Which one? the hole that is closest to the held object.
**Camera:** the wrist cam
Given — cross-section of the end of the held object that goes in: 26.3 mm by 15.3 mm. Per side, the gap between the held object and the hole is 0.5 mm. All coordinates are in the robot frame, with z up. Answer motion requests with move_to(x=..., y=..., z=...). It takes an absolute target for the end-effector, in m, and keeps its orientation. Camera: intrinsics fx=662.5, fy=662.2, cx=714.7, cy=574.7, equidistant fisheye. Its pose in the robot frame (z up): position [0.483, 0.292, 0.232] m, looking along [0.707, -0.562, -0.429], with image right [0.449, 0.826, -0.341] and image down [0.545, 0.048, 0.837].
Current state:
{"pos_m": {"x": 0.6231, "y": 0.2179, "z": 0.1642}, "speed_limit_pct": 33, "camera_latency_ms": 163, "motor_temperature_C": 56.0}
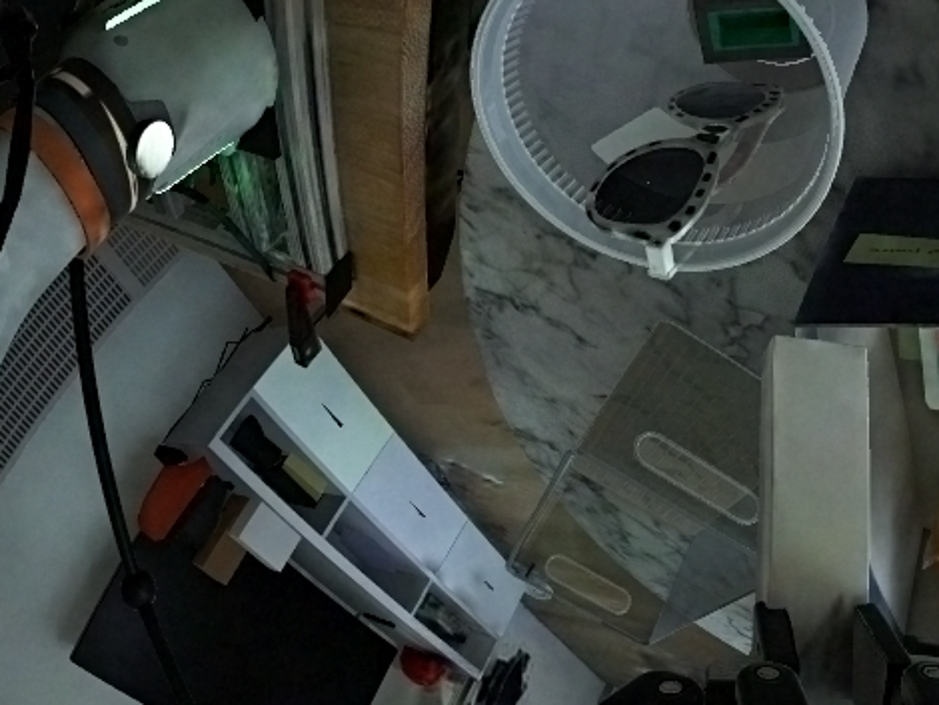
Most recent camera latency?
163 ms

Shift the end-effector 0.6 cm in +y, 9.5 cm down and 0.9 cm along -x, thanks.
move_to(x=0.6141, y=0.2239, z=0.0692)
